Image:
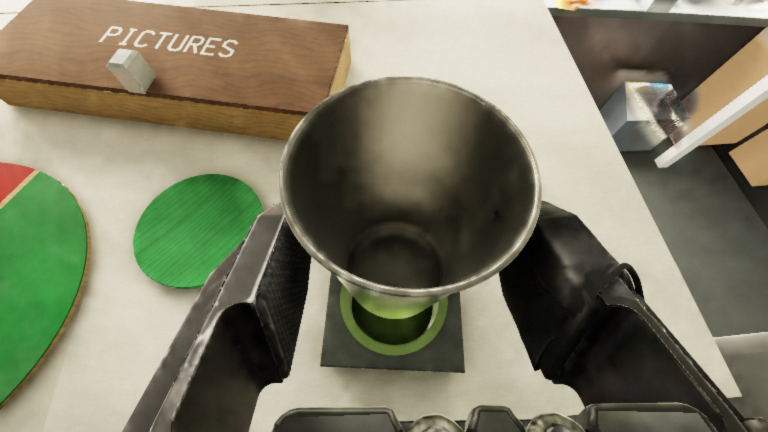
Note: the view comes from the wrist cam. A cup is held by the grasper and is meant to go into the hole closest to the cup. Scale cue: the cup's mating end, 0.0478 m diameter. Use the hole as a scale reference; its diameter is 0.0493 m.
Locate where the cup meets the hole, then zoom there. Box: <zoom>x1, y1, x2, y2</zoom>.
<zoom>250, 120, 530, 400</zoom>
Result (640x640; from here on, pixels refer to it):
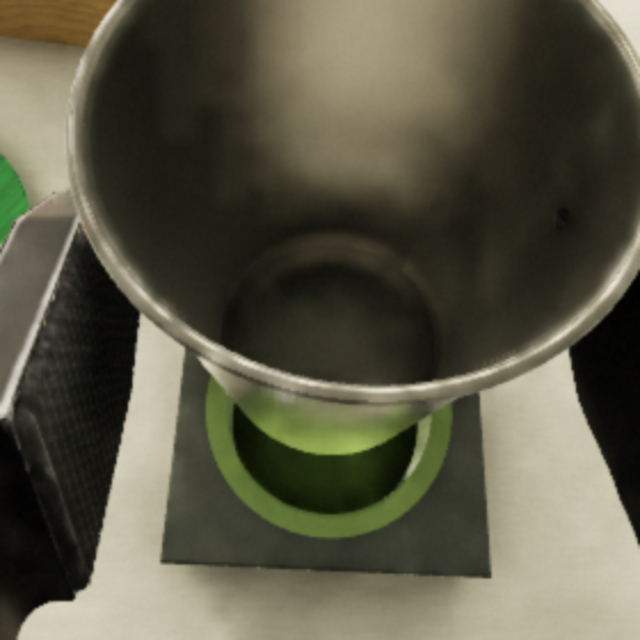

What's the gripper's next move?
Shift the cup 0.0014 m right and 0.0058 m down in the image. Then slide it straight in.

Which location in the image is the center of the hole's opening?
(329, 403)

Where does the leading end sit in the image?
(330, 342)

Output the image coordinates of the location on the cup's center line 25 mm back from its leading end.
(336, 299)

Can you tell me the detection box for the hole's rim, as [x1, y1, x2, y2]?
[227, 306, 431, 513]

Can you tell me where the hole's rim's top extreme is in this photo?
(327, 306)

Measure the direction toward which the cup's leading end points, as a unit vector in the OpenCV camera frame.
[-0.02, 0.45, 0.89]

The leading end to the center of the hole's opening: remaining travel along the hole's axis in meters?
Unclear when looking along the axis: probably 0.0280 to 0.0470 m. A side view would settle it.

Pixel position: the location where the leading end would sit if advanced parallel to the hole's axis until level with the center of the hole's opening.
(322, 380)
